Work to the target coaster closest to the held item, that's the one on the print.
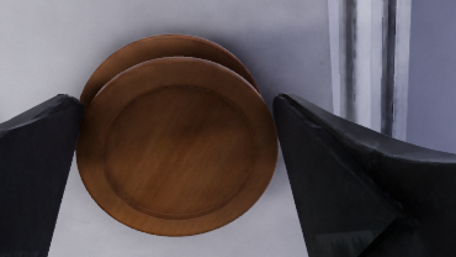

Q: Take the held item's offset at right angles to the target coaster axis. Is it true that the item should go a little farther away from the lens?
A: No
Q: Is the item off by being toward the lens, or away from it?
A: Away from the lens, 6.3 mm.
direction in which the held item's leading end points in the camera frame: [-0.10, -0.31, 0.95]
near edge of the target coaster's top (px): (177, 35)
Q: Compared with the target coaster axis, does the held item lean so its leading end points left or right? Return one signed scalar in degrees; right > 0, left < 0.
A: 0
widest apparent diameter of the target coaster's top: 190 px
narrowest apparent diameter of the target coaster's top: 171 px
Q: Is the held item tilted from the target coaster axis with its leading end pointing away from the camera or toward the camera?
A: toward
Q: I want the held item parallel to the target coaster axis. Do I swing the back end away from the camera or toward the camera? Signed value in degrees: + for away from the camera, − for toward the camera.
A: -2
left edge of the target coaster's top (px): (74, 126)
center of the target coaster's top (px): (173, 128)
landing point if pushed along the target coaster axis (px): (180, 140)
